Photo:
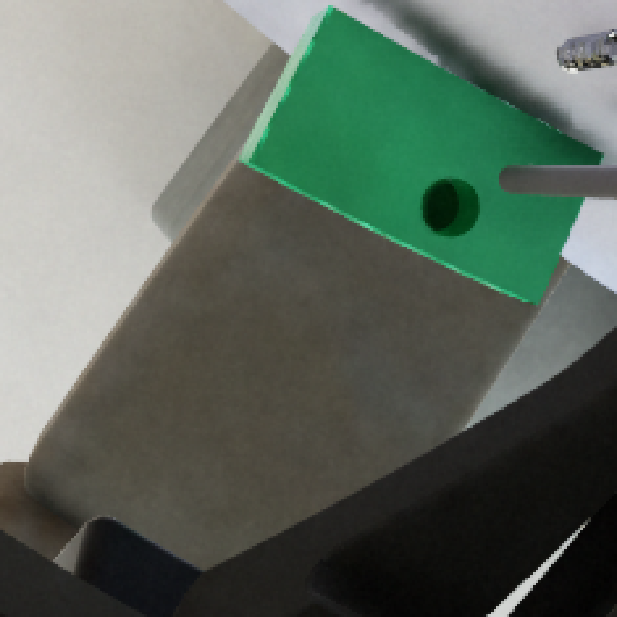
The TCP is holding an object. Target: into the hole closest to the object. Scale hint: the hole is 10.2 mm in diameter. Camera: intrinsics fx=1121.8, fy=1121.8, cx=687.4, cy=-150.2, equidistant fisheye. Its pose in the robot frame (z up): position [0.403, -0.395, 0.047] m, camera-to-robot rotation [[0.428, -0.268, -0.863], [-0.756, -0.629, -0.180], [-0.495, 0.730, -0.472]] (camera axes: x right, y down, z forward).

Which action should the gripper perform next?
Swing the object's tail end 6° toward the viewer, pivoting on its leading end. Shift the object 0.6 cm toward the bottom of the picture and 0.3 cm toward the viewer. Then guide it straight in.

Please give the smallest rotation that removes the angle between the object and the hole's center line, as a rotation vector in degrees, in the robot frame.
[0, -4, 4]

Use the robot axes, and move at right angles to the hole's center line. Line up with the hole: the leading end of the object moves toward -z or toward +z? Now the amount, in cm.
+z, 0.7 cm

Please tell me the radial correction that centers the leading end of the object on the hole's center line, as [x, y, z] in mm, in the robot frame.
[0.0, 0.0, 6.6]

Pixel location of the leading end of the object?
[512, 179]

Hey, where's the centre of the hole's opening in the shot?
[450, 207]

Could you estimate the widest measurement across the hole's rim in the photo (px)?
60 px

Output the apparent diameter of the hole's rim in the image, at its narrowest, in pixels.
58 px

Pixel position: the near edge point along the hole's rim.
[421, 202]

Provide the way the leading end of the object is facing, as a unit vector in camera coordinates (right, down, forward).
[-0.55, 0.24, 0.80]

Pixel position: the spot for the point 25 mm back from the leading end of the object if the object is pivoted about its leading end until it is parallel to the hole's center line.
[572, 184]

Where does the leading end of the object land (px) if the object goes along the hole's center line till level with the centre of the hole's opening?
[472, 175]
